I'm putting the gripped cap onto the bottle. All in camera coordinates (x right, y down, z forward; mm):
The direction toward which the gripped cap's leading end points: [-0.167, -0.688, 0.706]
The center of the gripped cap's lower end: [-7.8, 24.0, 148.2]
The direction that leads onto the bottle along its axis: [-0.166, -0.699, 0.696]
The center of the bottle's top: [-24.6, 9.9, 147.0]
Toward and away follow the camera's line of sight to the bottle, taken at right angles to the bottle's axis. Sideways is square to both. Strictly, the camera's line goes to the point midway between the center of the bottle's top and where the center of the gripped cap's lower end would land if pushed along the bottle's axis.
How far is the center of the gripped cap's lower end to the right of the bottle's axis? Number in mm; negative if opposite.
15.1
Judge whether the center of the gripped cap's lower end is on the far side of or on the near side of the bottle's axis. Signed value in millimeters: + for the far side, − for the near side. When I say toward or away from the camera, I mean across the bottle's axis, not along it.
10.7
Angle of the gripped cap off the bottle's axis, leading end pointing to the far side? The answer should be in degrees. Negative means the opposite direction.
1
